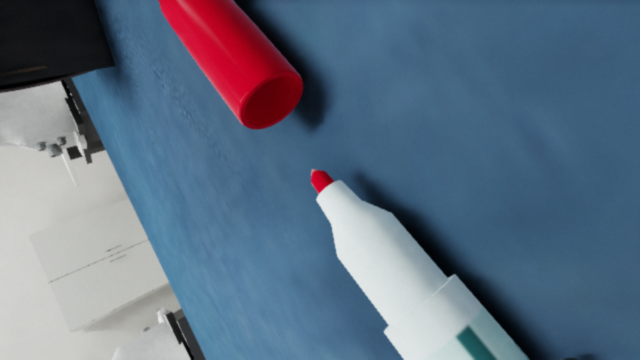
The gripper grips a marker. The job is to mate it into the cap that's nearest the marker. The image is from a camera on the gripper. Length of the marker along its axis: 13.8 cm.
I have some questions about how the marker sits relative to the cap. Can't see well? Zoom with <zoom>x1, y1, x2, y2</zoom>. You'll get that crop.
<zoom>190, 80, 430, 320</zoom>
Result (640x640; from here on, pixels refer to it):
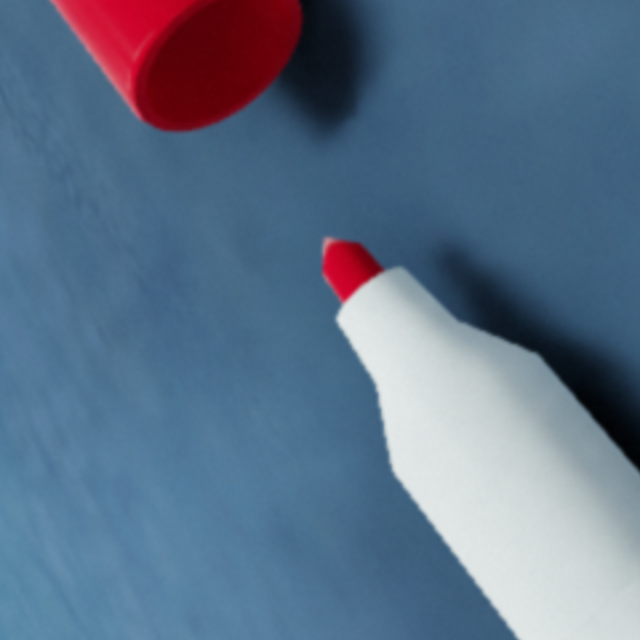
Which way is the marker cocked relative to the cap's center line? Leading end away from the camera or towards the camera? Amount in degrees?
0°
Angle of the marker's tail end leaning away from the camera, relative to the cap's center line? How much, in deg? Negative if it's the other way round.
0
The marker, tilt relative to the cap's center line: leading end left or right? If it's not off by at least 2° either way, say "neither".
neither
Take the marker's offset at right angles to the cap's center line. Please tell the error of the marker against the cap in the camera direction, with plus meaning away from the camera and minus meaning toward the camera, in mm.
+4.2 mm
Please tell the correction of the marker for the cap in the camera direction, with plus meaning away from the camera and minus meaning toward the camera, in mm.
-4.2 mm
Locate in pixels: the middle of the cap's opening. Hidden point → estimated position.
[221, 59]
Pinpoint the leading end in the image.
[324, 237]
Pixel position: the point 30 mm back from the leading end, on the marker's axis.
[568, 540]
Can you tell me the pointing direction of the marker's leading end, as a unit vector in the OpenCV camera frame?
[-0.59, -0.73, 0.35]
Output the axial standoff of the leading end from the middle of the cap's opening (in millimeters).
16.7 mm
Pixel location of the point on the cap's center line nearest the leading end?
[336, 202]
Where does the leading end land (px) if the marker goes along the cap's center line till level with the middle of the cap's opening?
[215, 99]
